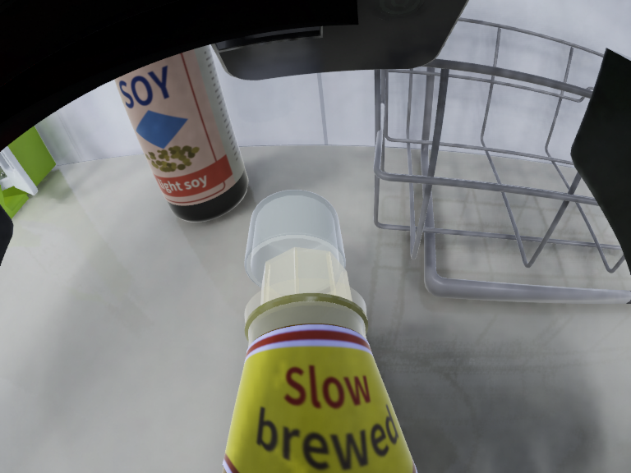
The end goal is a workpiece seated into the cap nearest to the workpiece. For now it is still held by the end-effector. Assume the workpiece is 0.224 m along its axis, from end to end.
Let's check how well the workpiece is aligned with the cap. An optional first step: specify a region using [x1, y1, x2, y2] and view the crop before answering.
[110, 103, 480, 473]
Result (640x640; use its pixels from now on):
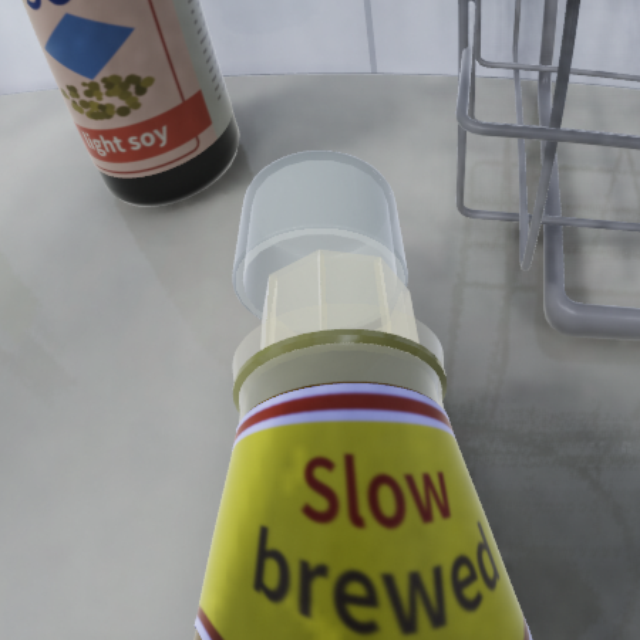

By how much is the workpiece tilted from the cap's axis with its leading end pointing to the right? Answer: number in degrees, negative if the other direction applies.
-1.1

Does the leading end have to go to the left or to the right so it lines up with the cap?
left

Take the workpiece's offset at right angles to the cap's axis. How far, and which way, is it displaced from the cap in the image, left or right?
3 mm right

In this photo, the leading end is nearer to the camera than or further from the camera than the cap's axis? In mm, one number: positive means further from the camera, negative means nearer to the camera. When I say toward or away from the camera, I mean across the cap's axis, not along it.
0

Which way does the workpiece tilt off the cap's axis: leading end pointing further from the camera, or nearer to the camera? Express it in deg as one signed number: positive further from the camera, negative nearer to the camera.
5.7
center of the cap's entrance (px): [320, 286]
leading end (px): [334, 302]
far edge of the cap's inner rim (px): [321, 329]
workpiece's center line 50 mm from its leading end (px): [355, 592]
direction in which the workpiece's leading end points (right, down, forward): [-0.07, -0.65, 0.75]
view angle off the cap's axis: 52.3°
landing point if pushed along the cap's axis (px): [334, 286]
